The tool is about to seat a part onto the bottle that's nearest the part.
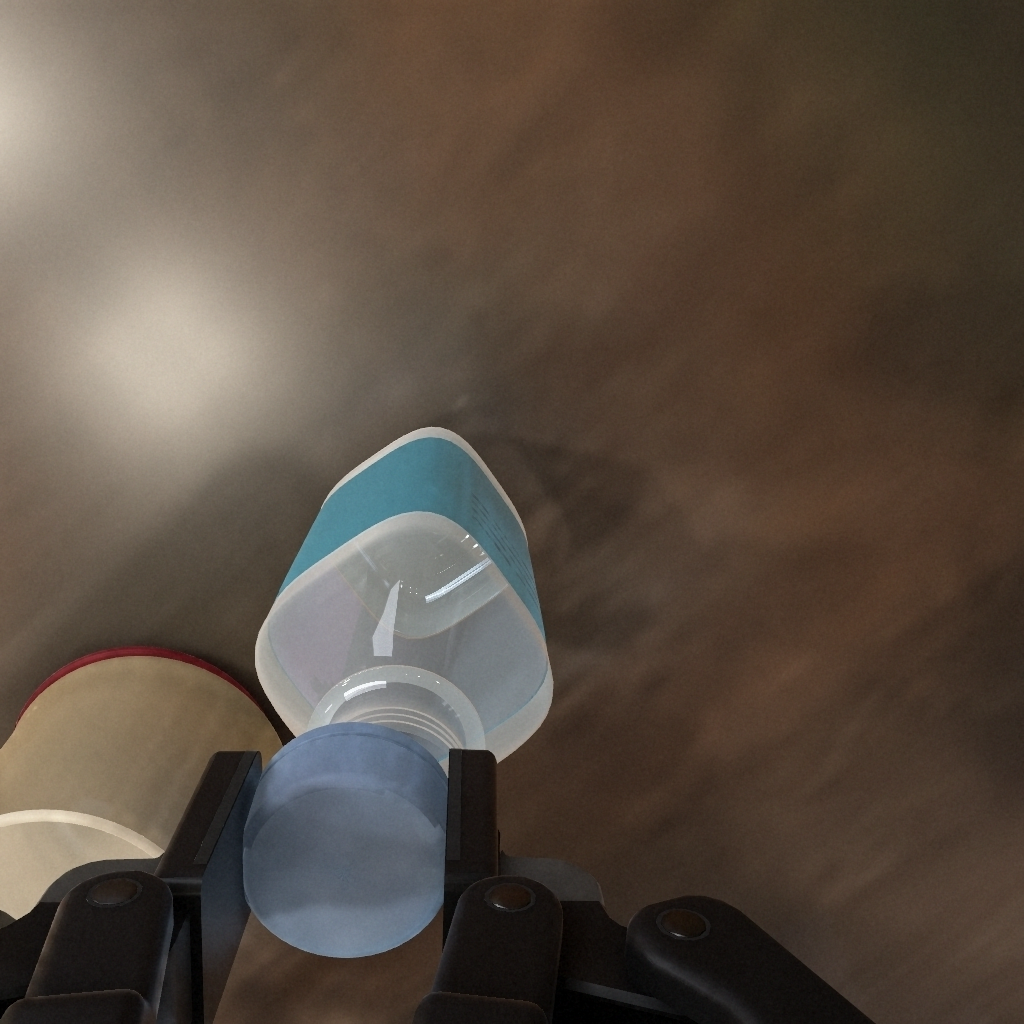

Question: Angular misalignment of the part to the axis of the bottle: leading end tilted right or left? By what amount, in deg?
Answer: 1 degree left

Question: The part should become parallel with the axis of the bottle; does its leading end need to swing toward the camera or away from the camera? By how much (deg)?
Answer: 1 degree away

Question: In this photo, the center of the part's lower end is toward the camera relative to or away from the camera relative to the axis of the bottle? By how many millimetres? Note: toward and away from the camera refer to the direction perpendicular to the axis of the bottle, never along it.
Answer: 2.8 mm toward

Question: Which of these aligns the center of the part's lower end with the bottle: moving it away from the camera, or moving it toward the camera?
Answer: away

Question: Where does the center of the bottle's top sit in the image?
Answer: (389, 798)

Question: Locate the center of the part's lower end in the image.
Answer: (355, 810)

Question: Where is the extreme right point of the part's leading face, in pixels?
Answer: (454, 822)

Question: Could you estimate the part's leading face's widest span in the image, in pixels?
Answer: 202

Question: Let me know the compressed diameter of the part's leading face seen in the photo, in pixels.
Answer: 175

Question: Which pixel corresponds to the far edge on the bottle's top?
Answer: (377, 868)

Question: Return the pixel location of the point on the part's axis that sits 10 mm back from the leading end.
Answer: (348, 848)

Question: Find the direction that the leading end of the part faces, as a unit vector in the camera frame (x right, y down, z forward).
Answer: [-0.05, -0.29, 0.96]

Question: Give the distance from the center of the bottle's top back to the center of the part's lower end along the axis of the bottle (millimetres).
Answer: 9.5

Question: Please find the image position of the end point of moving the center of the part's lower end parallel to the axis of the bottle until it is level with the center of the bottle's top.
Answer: (360, 778)
